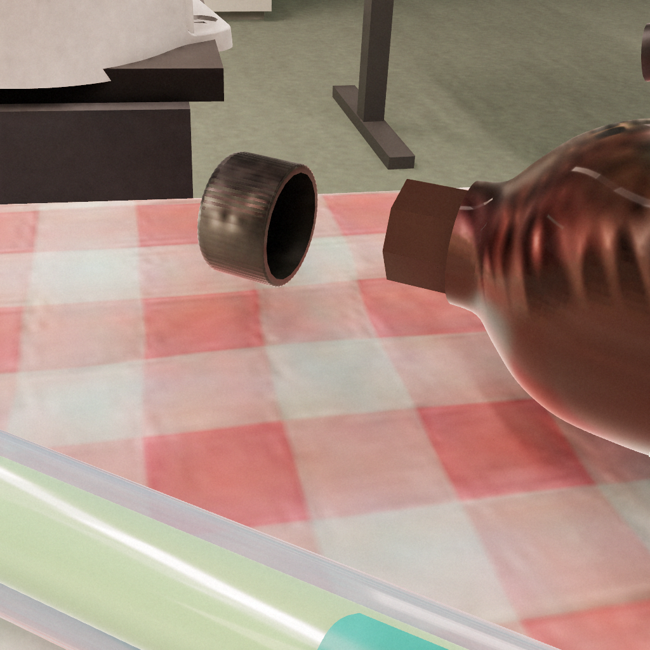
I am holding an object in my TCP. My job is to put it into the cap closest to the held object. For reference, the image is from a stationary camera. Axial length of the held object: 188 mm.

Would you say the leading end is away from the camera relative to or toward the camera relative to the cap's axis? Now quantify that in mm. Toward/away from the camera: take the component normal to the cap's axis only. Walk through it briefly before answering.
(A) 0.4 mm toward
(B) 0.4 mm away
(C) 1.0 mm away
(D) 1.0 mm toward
Leading end at [403, 229], cap at [291, 226]
Gap along the axis ≈ 26.1 mm
Pushed straight in, it lands at [295, 204]
Its miss has a component of 1.8 px toward the camera
Scale that way ≈ 1.73 px/mm
Offset = 1.8 / 1.73 = 1.0 mm
Answer: D

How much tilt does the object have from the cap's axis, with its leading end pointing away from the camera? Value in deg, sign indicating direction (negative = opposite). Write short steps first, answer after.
If it were straight, the object would be seen about 74° from end-on
It's seen about 72° from end-on
Its tail end leans 74 - 72 = 2° toward the camera, so its leading end points away from the camera
Answer: 2

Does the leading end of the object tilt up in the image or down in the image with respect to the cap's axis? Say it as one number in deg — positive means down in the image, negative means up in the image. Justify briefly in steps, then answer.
Leading end at [403, 229]
30 mm back along its center line: [540, 258]
If it were straight, that would be at [539, 261]
The difference has a component of 3.0 px up in the image
At about 4.92 px/mm, that's 3.0 / 4.92 = 0.6 mm
Its tail end leans asin(0.6 / 30) = 1° that way, so its leading end points down in the image
Answer: 1

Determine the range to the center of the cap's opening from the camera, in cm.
20.7 cm

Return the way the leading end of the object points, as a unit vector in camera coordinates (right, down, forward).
[-0.90, -0.23, 0.36]
